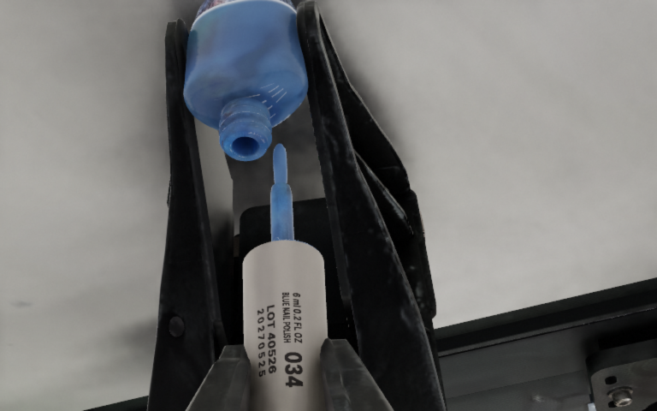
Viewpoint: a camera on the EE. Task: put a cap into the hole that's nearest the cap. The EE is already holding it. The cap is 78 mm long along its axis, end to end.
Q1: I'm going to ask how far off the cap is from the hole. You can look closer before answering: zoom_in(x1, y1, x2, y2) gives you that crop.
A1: zoom_in(140, 90, 320, 270)
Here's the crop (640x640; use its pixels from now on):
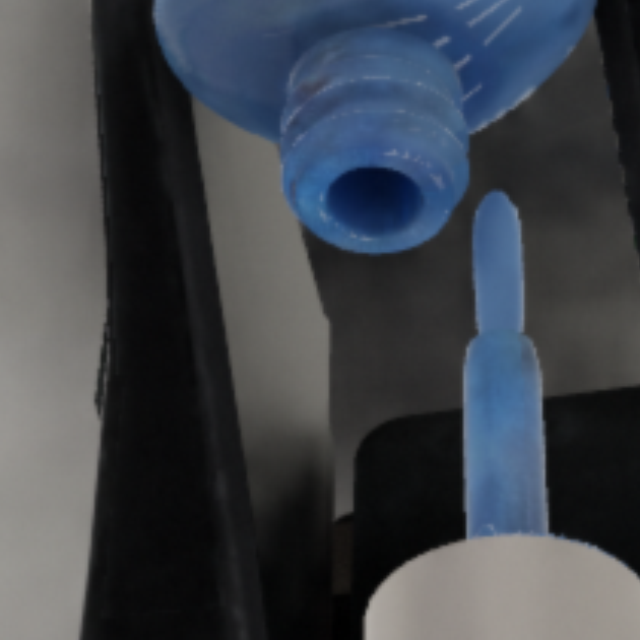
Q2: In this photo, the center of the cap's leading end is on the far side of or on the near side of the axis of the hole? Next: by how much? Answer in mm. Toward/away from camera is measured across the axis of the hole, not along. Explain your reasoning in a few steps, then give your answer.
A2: Leading end at (495, 198), hole at (374, 201)
Gap along the axis ≈ 1.7 mm
Pushed straight in, it lands at (495, 179)
Its miss has a component of 19.6 px to the near side
Scale that way ≈ 10.42 px/mm
Offset = 19.6 / 10.42 = 1.9 mm
Answer: Near side, 1.9 mm
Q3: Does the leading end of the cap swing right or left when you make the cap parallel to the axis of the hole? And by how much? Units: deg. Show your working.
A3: Leading end at (495, 198)
30 mm back along its center line: (507, 561)
If it were straight, that would be at (512, 567)
The difference has a component of 5.1 px left
At about 17.03 px/mm, that's 5.1 / 17.03 = 0.3 mm
Its rear end leans asin(0.3 / 30) = 1° that way, so its leading end points right
Answer: Left, 1°
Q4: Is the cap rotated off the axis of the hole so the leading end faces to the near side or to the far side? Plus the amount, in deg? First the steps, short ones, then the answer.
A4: If it were straight, the cap would be seen about 46° from end-on
It's seen about 45° from end-on
Its rear end leans 46 - 45 = 1° to the near side, so its leading end points to the far side
Answer: Far side, 1°
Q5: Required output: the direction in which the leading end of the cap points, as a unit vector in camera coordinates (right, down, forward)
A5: [-0.07, -0.76, 0.64]
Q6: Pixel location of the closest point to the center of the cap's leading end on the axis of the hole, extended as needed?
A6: (374, 219)
